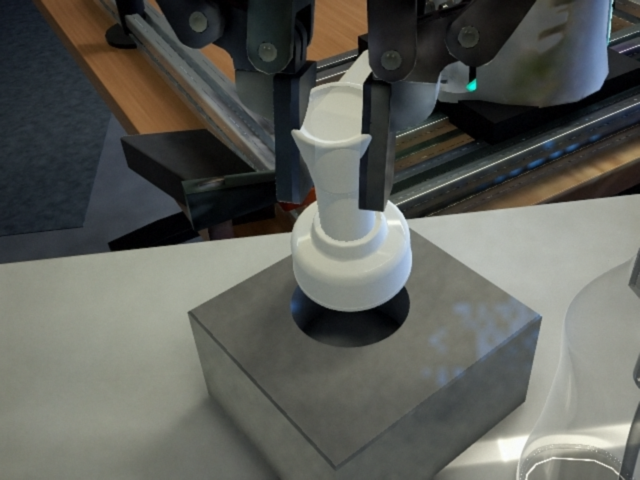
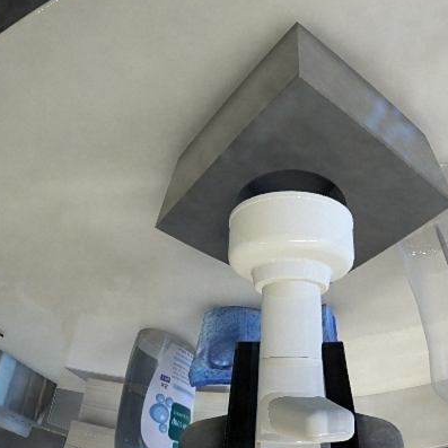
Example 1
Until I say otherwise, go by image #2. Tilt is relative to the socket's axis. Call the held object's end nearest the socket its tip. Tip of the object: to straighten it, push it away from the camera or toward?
Away

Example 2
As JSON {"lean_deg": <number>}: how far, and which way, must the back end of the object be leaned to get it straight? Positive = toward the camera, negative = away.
{"lean_deg": 12}

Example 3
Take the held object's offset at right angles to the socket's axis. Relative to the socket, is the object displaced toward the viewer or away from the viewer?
Toward the viewer

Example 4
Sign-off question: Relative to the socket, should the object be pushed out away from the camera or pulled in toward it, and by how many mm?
Out away from the camera, 7.6 mm

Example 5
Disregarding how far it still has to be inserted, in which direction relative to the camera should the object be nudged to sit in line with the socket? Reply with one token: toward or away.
away
